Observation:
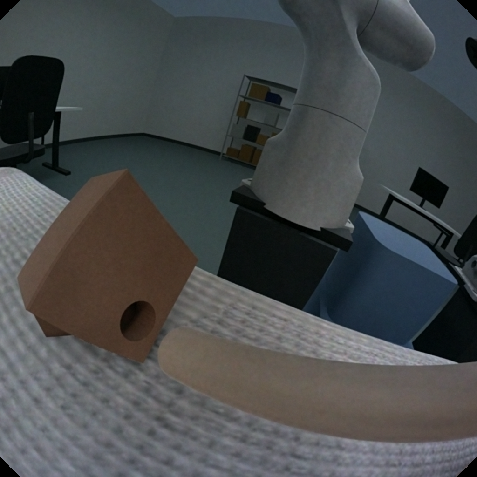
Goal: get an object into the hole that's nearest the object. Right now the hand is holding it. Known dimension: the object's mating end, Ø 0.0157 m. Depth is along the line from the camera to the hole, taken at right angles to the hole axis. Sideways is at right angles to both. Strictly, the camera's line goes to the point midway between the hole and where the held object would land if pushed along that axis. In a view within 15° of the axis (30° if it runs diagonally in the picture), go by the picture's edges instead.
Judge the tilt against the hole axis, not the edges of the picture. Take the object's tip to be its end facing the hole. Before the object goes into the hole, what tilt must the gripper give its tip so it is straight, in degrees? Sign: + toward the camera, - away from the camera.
+7°
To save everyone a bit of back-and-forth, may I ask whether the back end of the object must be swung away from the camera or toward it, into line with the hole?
Away
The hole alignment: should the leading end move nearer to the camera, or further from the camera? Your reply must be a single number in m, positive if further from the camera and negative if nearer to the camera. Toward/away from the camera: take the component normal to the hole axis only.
0.0055
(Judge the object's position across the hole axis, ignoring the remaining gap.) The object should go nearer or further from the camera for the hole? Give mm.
Further, 5.5 mm.
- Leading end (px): (175, 350)
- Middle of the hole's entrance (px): (138, 321)
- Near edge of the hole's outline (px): (124, 311)
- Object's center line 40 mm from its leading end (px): (318, 395)
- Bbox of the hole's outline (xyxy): [119, 300, 155, 341]
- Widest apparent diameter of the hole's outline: 43 px
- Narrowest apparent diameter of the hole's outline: 33 px
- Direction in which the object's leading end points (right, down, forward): [-0.84, 0.02, 0.54]
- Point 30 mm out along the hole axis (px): (199, 356)
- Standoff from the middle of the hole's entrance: 0.0253 m
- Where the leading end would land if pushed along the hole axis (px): (126, 319)
